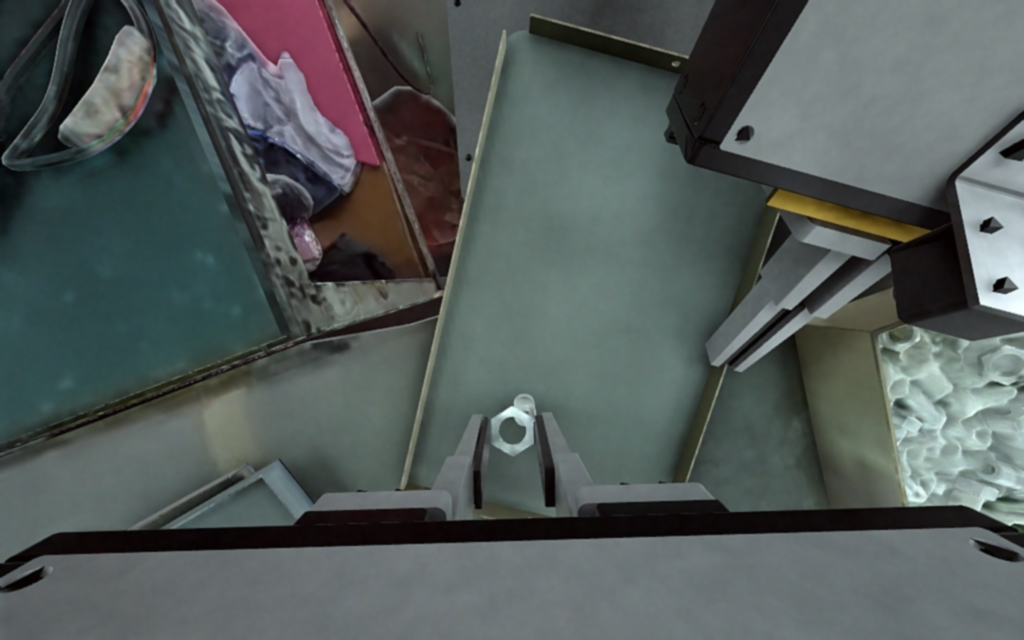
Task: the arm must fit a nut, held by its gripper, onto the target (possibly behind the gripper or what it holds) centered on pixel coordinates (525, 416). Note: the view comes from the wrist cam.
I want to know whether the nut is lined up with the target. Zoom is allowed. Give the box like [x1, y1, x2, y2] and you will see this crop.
[460, 380, 560, 480]
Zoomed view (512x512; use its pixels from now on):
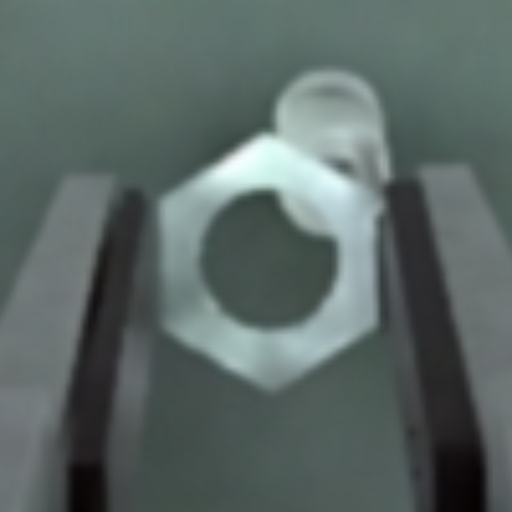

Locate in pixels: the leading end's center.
[269, 257]

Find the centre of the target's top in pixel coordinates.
[334, 185]

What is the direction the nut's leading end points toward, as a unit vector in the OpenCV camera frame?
[0.02, 0.21, 0.98]

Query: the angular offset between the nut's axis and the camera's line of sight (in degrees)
5°

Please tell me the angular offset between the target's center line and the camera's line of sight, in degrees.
22°

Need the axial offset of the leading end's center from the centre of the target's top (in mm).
28 mm

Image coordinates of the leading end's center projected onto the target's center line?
[347, 319]

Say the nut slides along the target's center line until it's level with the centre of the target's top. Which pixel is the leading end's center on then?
[268, 132]

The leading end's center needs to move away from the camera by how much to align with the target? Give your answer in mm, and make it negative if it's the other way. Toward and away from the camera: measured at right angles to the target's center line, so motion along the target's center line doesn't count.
6

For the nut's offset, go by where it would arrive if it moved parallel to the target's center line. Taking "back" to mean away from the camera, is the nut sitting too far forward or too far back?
too far forward

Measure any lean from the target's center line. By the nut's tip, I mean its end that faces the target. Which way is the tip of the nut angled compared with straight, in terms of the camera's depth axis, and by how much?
Away from the camera, 19°

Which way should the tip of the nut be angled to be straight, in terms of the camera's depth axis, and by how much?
Toward the camera, 19°
